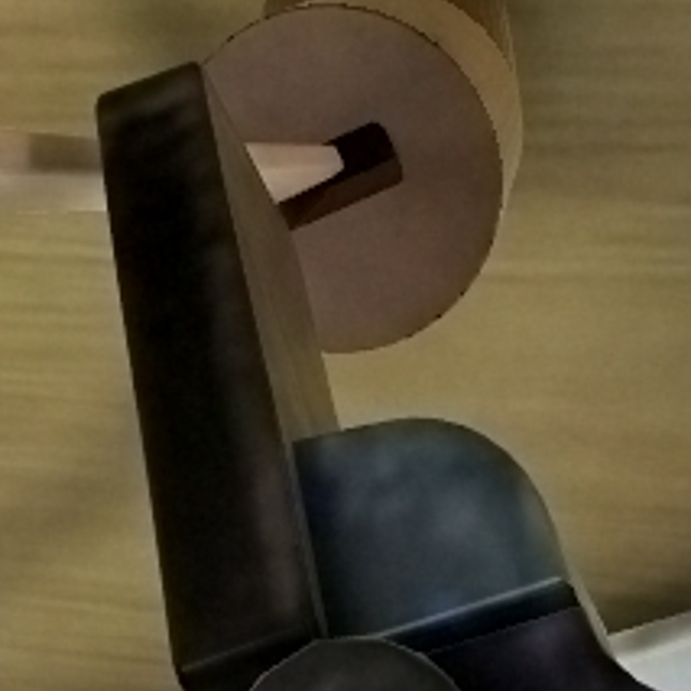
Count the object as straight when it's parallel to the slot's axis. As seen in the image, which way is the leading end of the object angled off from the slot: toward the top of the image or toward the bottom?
bottom

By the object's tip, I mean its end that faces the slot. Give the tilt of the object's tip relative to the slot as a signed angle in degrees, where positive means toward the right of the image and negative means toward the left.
+3°

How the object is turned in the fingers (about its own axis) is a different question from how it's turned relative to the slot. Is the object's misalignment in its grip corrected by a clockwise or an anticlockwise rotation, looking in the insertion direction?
Clockwise

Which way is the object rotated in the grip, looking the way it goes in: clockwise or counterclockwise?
counterclockwise

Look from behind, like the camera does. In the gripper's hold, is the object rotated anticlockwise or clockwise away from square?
It's rotated anticlockwise by 5 degrees.

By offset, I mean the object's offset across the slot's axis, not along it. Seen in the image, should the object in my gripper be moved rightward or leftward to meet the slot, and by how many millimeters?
Rightward, 3.0 mm
